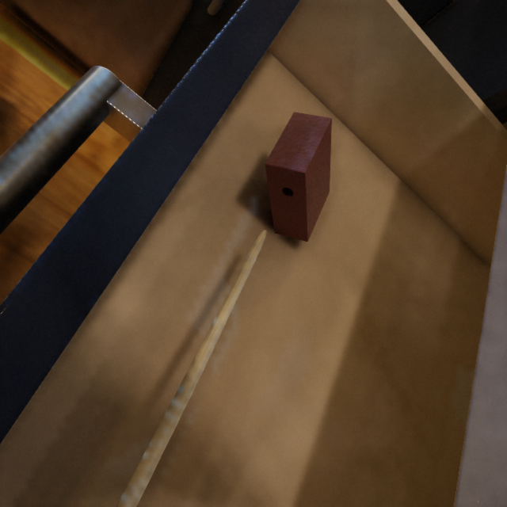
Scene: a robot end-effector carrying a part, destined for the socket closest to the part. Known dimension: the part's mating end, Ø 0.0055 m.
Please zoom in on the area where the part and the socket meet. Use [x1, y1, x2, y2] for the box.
[210, 160, 330, 280]
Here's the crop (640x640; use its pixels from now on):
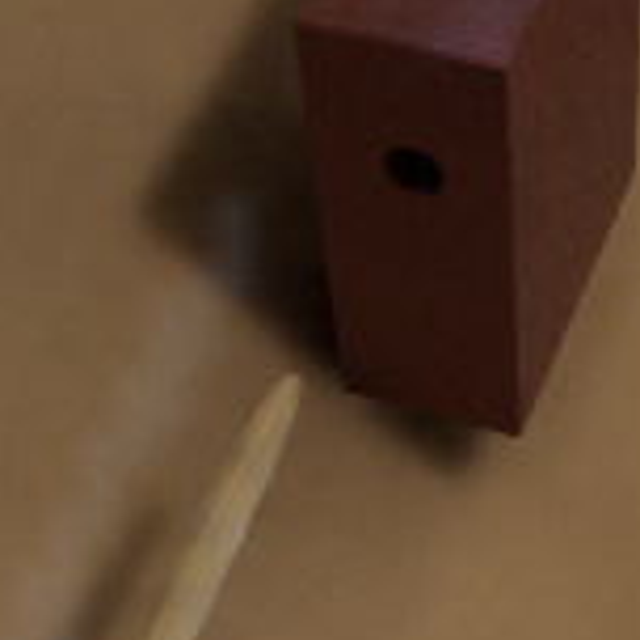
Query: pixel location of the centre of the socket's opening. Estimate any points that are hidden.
(413,170)
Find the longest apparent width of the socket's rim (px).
65 px
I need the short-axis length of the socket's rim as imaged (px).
41 px
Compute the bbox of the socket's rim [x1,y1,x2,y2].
[383, 147, 444, 193]
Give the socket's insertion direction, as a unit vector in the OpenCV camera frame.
[0.40, -0.78, 0.48]
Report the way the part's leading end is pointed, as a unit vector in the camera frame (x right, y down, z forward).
[0.32, -0.63, 0.70]
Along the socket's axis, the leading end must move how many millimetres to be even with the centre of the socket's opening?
32.4 mm
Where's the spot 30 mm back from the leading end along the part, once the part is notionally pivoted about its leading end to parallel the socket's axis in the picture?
(190,583)
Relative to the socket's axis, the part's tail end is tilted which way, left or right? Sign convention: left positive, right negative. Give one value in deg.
0
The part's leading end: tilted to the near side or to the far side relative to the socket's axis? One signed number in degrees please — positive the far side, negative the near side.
16
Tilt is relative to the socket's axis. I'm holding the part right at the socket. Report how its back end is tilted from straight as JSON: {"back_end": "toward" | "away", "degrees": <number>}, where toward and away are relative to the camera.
{"back_end": "toward", "degrees": 16}
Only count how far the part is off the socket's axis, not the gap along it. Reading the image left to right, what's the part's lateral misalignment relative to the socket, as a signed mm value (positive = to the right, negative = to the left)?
-1.7 mm
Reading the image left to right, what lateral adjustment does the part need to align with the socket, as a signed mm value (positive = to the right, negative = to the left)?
+1.7 mm
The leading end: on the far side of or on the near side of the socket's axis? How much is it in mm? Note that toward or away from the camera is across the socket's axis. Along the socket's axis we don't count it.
Far side, 3.8 mm
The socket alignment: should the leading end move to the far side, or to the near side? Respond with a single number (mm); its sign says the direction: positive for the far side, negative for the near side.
-3.8
